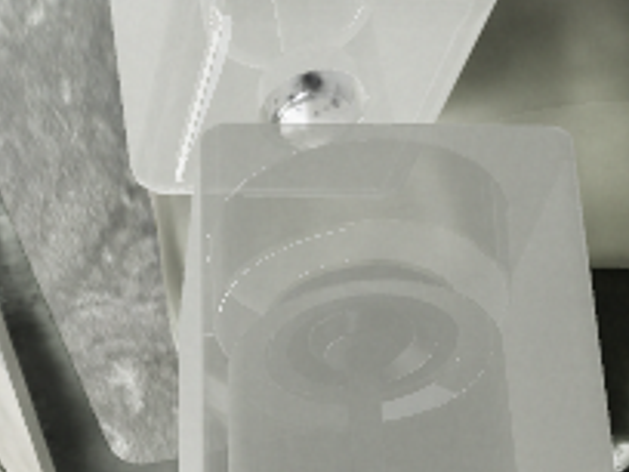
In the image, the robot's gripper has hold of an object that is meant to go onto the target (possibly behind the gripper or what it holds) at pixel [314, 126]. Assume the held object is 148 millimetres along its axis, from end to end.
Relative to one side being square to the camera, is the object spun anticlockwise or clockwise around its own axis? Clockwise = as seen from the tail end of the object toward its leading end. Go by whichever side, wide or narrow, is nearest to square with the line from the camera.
Clockwise
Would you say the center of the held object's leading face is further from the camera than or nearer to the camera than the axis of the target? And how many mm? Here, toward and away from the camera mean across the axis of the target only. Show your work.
Leading end at (355, 241), target at (314, 126)
Gap along the axis ≈ 25.1 mm
Pushed straight on, it lands at (328, 102)
Its miss has a component of 19.3 px nearer to the camera
Scale that way ≈ 4.74 px/mm
Offset = 19.3 / 4.74 = 4.1 mm
So: Nearer, 4.1 mm
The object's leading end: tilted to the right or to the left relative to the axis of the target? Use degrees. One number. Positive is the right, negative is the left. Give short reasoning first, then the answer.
Leading end at (355, 241)
30 mm back along its center line: (366, 428)
If it were straight, that would be at (390, 425)
The difference has a component of 24.7 px to the left
At about 7.8 px/mm, that's 24.7 / 7.8 = 3.2 mm
Its tail end leans asin(3.2 / 30) = 6° that way, so its leading end points to the right
So: 6
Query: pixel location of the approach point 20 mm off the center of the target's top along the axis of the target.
(335, 235)
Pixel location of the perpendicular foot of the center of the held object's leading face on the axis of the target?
(340, 263)
